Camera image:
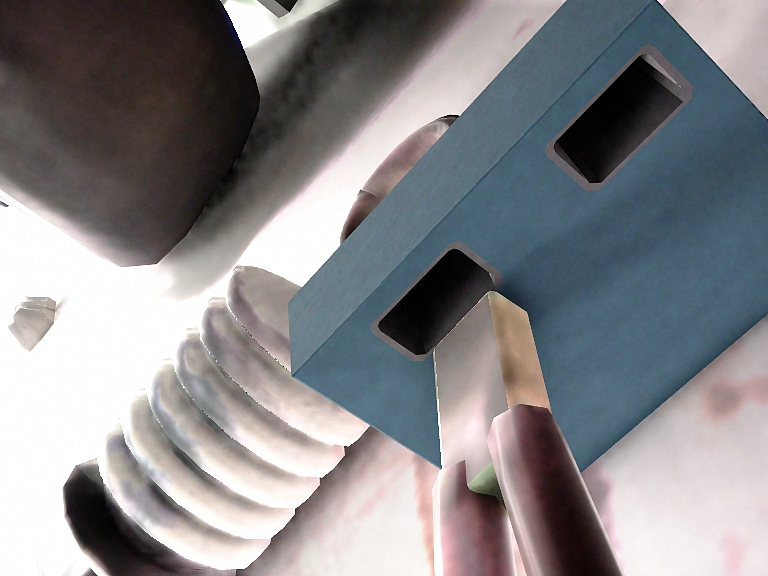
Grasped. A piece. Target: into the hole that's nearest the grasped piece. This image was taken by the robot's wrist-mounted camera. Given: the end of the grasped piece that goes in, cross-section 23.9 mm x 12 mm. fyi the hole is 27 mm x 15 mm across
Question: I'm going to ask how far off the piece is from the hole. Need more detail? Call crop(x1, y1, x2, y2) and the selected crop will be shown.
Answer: crop(210, 166, 620, 576)
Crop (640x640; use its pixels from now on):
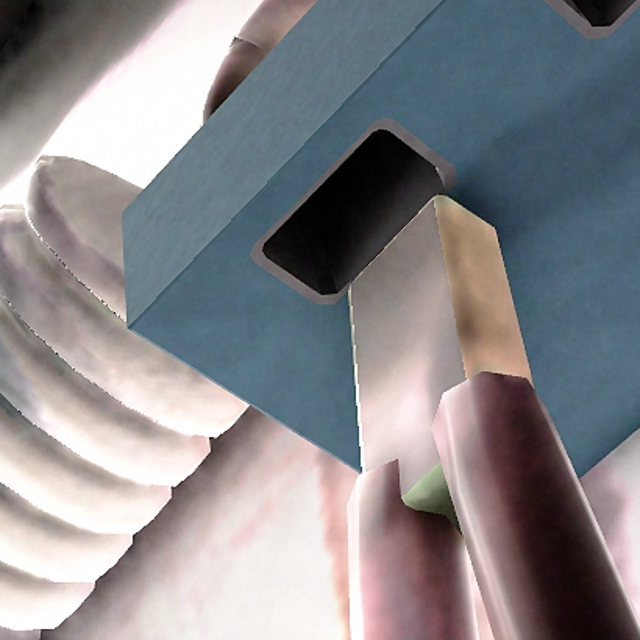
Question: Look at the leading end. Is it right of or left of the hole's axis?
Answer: Right
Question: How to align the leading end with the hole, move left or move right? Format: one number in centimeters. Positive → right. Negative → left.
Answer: -0.67
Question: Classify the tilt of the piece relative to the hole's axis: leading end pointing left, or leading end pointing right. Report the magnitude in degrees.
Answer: Right, 3 degrees
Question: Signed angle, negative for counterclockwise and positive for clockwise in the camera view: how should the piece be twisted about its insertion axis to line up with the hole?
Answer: 5°
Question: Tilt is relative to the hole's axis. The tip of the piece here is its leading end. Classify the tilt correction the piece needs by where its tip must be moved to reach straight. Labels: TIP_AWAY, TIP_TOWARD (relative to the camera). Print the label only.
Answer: TIP_TOWARD
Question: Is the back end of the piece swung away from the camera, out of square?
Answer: No
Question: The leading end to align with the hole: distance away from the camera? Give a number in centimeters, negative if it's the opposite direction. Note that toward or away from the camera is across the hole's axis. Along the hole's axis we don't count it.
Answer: -0.91
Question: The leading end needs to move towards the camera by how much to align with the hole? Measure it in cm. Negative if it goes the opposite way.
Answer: +0.91
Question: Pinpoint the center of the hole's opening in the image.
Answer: (354, 215)
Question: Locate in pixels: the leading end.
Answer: (417, 258)
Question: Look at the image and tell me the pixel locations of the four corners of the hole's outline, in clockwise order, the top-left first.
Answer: (380, 124), (453, 180), (329, 301), (256, 250)
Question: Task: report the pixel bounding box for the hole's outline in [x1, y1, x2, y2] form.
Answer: [256, 124, 453, 301]
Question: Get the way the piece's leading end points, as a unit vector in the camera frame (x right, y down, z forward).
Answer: [-0.04, -0.47, 0.88]
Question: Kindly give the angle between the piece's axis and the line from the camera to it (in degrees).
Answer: 32 degrees
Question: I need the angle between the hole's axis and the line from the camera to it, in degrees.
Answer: 33 degrees
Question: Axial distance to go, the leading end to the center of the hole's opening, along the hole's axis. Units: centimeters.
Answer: 0.27 cm
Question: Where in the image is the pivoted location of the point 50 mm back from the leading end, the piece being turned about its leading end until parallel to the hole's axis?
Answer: (505, 487)
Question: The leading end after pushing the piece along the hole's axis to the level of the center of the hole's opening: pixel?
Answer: (413, 248)
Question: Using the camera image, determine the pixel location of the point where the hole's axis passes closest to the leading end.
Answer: (357, 225)
